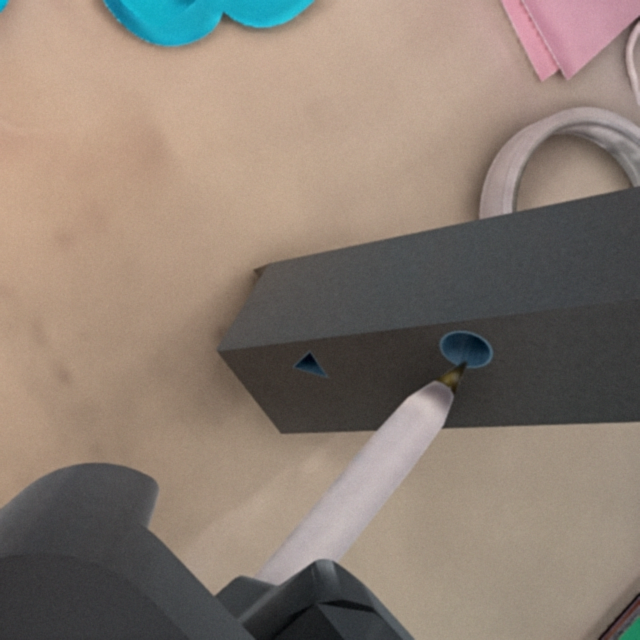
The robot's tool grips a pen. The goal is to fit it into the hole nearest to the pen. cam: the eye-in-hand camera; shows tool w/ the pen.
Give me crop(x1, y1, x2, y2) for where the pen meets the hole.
crop(290, 240, 560, 510)
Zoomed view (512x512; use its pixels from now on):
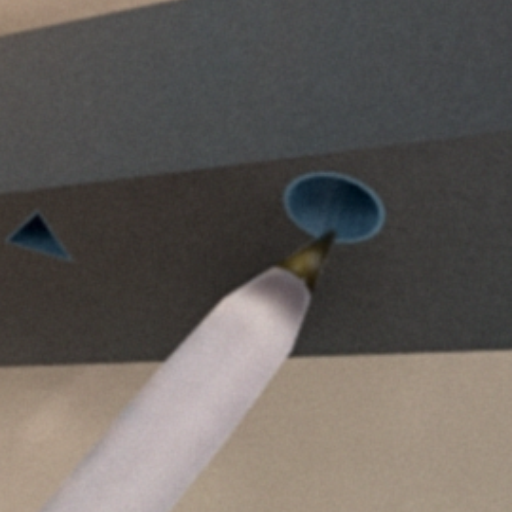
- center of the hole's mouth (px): [333, 208]
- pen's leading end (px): [333, 231]
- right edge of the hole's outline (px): [379, 222]
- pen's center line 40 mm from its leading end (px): [135, 473]
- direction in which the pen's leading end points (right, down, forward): [0.63, -0.63, 0.46]
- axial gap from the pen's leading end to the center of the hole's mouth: 7.5 mm
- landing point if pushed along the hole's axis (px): [346, 188]

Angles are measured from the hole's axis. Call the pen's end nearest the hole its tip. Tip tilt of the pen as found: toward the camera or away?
As found, the tip is tilted 6.2° toward the camera.

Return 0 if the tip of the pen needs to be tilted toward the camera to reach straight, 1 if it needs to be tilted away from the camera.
1

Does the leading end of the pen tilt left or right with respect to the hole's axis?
right

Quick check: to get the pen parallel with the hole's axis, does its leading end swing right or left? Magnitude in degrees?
left, 18.2 degrees

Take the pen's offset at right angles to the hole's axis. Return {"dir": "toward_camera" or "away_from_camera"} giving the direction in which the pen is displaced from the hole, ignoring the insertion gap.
{"dir": "toward_camera"}

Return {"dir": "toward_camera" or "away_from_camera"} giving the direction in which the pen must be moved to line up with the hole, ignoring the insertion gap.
{"dir": "away_from_camera"}
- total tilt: 19.1 degrees
